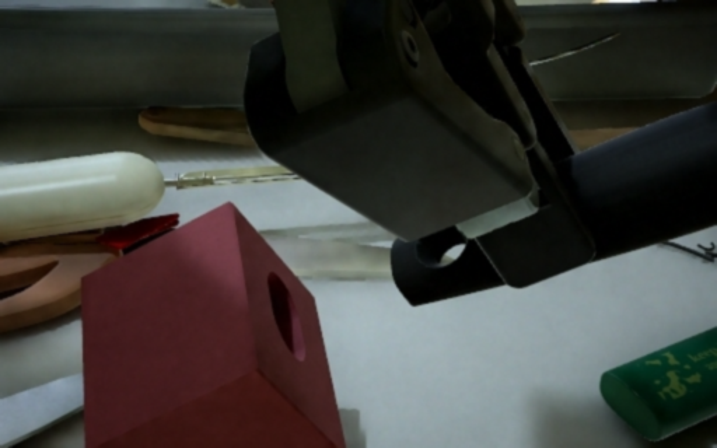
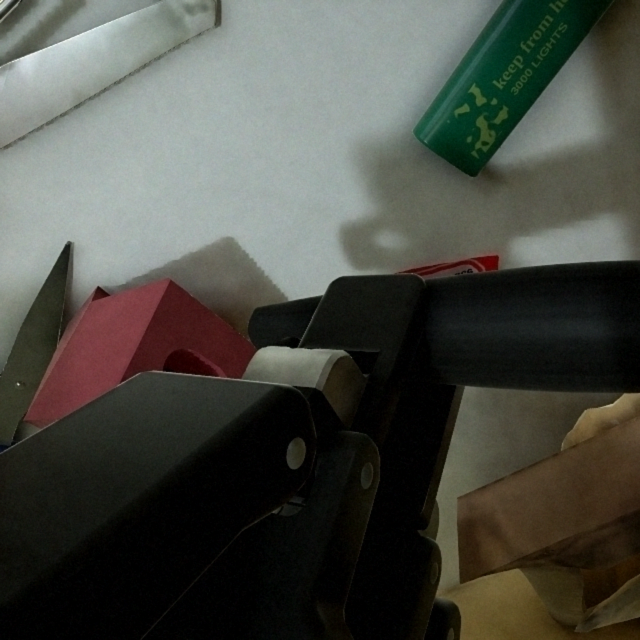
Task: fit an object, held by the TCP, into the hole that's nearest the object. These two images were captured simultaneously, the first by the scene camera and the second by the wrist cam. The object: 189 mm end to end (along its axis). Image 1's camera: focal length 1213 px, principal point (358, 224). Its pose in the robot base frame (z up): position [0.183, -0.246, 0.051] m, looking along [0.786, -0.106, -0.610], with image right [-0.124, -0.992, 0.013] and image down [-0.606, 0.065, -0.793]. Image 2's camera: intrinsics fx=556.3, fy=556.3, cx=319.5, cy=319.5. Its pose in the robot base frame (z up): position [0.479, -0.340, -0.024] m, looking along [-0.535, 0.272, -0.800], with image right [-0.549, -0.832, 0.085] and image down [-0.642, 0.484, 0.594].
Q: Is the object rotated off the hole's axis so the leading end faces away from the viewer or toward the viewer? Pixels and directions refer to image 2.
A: toward
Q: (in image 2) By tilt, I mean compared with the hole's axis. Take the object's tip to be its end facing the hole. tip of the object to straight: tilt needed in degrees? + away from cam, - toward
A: +7°
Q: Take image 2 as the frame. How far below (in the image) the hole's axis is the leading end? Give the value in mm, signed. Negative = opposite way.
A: -10.2
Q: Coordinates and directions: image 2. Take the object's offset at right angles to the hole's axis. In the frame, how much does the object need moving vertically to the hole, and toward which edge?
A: 10.2 mm, toward the bottom edge
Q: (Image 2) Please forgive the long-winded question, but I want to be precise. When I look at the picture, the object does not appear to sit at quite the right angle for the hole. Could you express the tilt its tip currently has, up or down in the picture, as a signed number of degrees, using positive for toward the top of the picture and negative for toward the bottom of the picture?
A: +6°
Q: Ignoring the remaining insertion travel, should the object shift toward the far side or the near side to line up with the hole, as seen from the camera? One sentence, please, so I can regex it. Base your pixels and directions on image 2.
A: It should shift toward the near side.
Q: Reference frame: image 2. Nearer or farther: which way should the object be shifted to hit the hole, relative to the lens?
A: Nearer
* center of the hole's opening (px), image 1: (286, 315)
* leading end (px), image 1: (398, 273)
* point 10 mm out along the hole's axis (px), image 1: (322, 297)
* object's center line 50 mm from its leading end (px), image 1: (593, 204)
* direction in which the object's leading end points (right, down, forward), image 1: [-0.89, 0.33, 0.33]
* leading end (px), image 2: (264, 336)
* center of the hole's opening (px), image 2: (198, 383)
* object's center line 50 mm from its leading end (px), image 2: (451, 332)
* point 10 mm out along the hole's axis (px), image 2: (221, 380)
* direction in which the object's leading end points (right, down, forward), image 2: [-0.85, 0.03, 0.53]
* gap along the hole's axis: 27.3 mm
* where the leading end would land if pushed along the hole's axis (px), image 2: (198, 347)
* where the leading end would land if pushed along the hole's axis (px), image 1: (301, 320)
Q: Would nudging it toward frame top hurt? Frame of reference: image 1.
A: No
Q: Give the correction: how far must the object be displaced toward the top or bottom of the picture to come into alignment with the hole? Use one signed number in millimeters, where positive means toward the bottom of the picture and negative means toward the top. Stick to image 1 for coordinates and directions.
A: -2.8 mm
